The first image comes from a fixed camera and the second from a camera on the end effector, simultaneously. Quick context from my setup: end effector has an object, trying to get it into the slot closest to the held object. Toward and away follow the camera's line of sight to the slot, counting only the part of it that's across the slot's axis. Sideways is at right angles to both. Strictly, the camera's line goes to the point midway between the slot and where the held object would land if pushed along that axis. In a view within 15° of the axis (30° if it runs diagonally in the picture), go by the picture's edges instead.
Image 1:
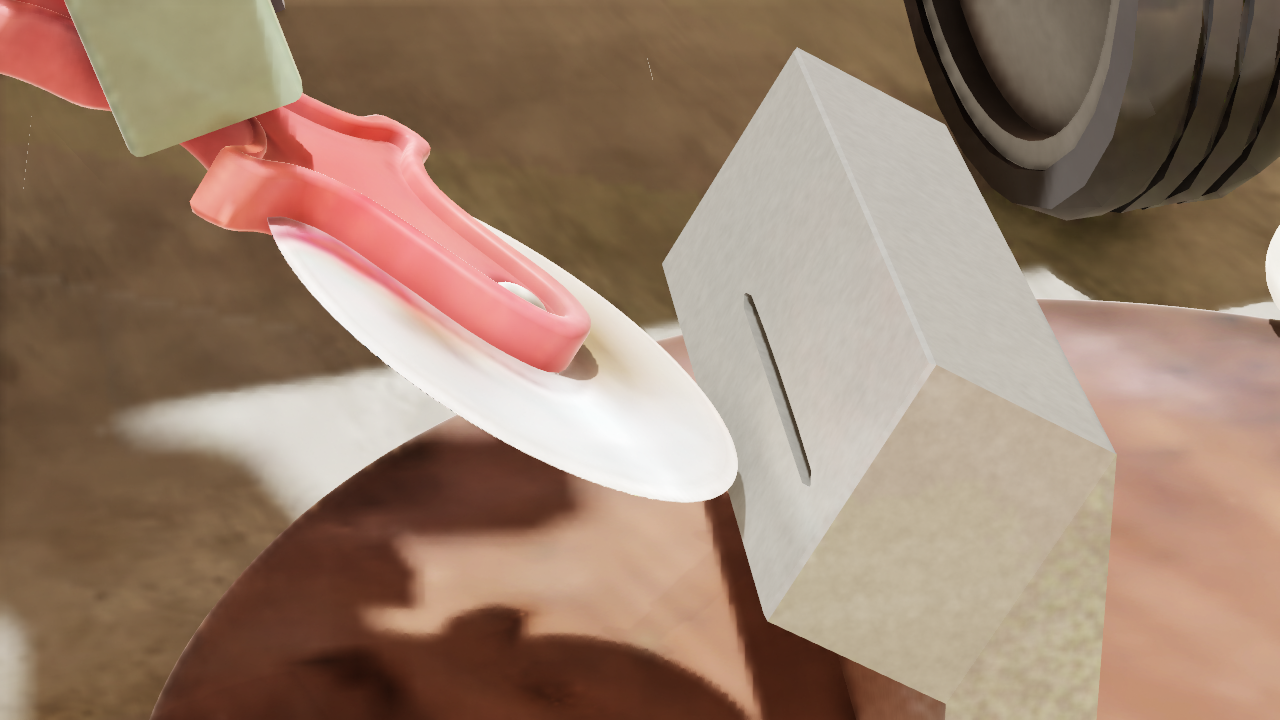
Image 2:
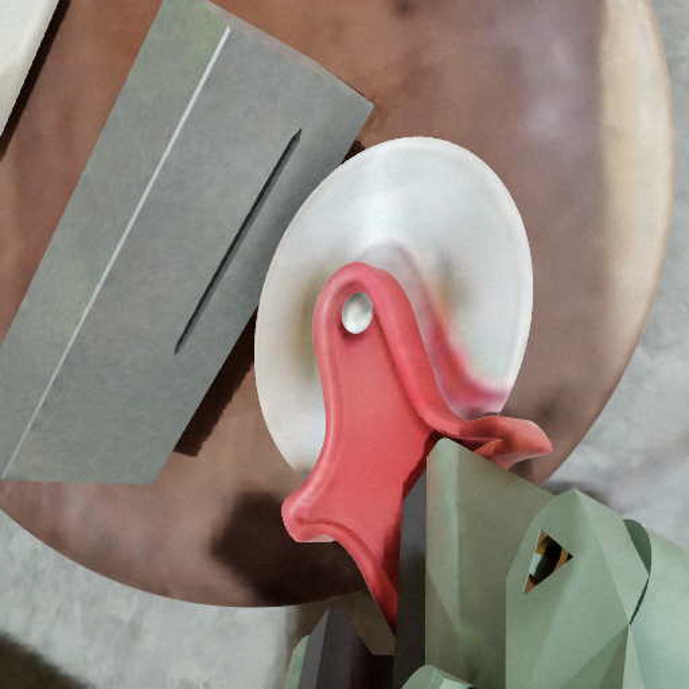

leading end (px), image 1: (735, 452)
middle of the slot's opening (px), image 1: (776, 383)
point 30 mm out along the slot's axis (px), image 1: (584, 289)
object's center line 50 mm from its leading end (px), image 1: (409, 275)
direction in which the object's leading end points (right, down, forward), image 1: [0.84, 0.46, 0.28]
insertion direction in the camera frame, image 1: [0.86, 0.42, 0.30]
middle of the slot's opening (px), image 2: (233, 248)
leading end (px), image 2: (291, 221)
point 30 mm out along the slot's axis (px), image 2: (298, 325)
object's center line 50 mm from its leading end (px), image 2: (410, 364)
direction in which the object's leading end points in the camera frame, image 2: [-0.47, -0.61, 0.64]
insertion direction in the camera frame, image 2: [-0.51, -0.59, 0.63]
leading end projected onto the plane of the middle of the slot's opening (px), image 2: (283, 212)
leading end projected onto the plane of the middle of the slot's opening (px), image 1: (761, 464)

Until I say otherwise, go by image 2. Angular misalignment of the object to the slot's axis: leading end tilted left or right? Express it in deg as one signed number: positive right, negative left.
2.9

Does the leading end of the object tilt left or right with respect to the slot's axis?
right

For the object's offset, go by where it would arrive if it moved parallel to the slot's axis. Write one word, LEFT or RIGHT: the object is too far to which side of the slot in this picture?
RIGHT

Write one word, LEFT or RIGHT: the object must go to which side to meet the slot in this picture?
LEFT
